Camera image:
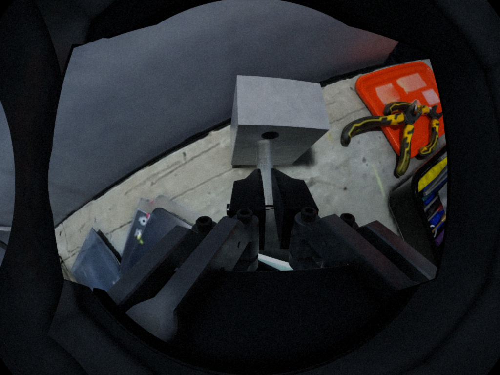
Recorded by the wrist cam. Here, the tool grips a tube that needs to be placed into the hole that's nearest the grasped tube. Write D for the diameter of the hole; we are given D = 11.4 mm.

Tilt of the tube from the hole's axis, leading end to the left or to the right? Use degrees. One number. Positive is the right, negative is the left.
0
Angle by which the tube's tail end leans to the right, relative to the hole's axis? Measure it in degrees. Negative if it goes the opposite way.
0
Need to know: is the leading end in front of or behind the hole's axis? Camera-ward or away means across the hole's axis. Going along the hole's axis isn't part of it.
behind
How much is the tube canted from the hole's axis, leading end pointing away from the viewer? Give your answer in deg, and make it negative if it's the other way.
6
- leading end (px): (263, 142)
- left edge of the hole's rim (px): (261, 136)
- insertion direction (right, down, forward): [-0.04, -0.98, 0.18]
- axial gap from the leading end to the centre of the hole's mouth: 1.1 mm
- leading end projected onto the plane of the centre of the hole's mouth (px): (263, 140)
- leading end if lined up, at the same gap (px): (270, 137)
